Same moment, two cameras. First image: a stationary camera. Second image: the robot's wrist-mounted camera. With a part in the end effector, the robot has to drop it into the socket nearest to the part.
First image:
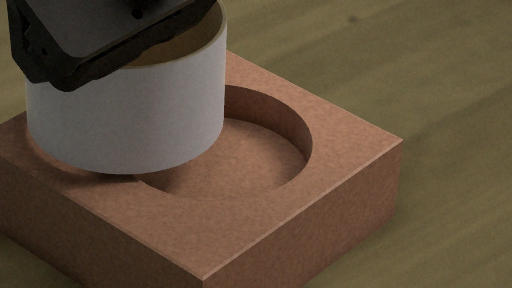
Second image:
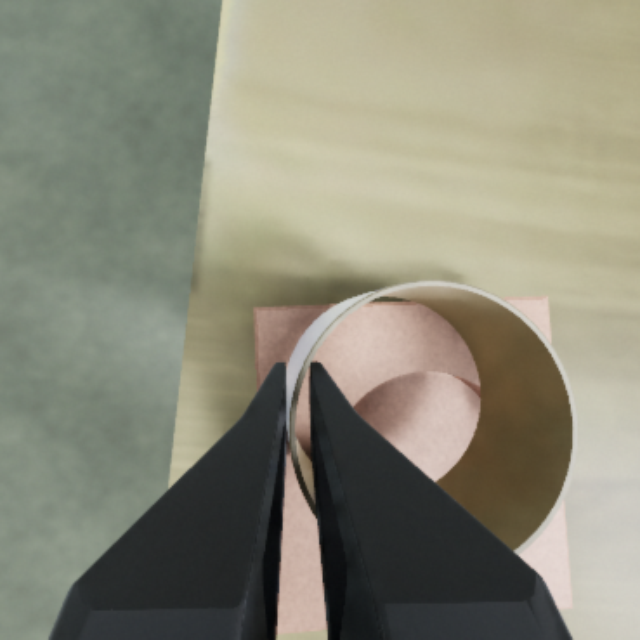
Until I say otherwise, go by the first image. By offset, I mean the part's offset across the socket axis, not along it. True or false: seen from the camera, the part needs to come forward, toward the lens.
True
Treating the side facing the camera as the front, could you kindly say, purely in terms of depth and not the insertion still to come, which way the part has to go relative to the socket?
Toward the front
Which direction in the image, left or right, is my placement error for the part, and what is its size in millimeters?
Left, 36 mm
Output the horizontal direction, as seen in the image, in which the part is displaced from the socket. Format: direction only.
left
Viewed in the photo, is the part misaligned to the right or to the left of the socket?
Left
